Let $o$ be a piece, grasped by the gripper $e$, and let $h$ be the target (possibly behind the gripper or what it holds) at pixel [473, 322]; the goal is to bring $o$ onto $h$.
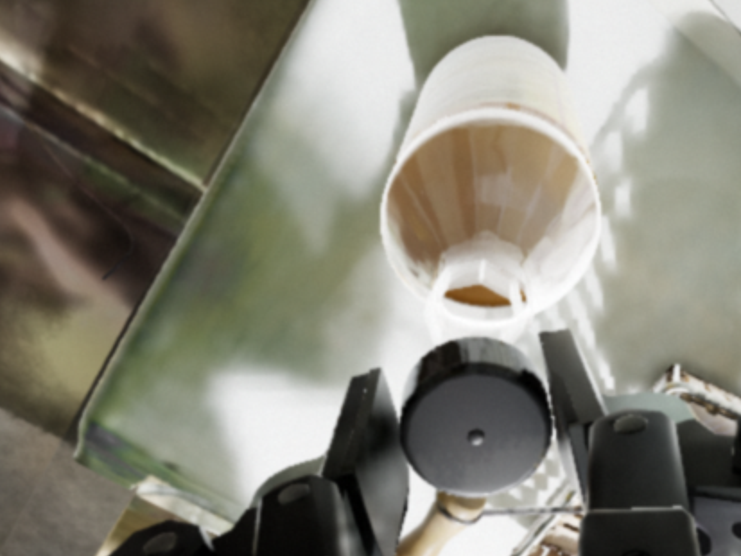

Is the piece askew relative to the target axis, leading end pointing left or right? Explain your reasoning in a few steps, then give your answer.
Leading end at [474, 403]
10 mm back along its center line: [474, 428]
If it were straight, that would be at [471, 436]
The difference has a component of 2.7 px right
At about 5.21 px/mm, that's 2.7 / 5.21 = 0.5 mm
Its tail end leans asin(0.5 / 10) = 3° that way, so its leading end points left
Final answer: left
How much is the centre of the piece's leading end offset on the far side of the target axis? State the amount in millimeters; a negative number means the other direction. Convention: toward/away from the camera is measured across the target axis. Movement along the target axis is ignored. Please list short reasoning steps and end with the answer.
Leading end at [474, 403], target at [473, 322]
Gap along the axis ≈ 34.9 mm
Pushed straight on, it lands at [482, 313]
Its miss has a component of 9.7 px closer to the camera
Scale that way ≈ 3.44 px/mm
Offset = 9.7 / 3.44 = 2.8 mm
Final answer: -2.8
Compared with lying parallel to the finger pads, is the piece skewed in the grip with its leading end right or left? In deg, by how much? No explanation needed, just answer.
1 deg right
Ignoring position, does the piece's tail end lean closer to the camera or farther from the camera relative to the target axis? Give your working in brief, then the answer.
If it were straight, the piece would be seen about 39° from end-on
It's seen about 28° from end-on
Its tail end leans 39 - 28 = 11° closer to the camera, so its leading end points farther from the camera
Final answer: closer
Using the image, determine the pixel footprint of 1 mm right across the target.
4.1
